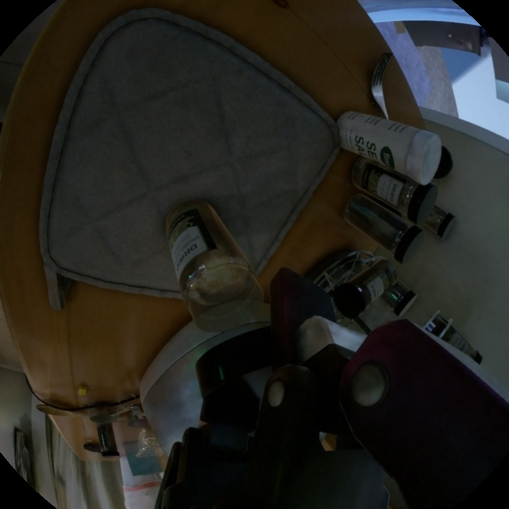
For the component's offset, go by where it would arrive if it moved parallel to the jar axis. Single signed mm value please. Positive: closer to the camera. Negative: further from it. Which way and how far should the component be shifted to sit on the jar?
-10
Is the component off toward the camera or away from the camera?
toward the camera
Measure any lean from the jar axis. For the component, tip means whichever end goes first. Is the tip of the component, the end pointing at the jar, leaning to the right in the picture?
Yes
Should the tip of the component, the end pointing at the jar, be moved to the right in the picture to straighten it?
No
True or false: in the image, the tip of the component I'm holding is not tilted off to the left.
True
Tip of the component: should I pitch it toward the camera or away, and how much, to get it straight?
Away, 2°
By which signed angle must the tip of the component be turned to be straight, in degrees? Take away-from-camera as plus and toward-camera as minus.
+2°
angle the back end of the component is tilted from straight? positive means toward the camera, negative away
-2°
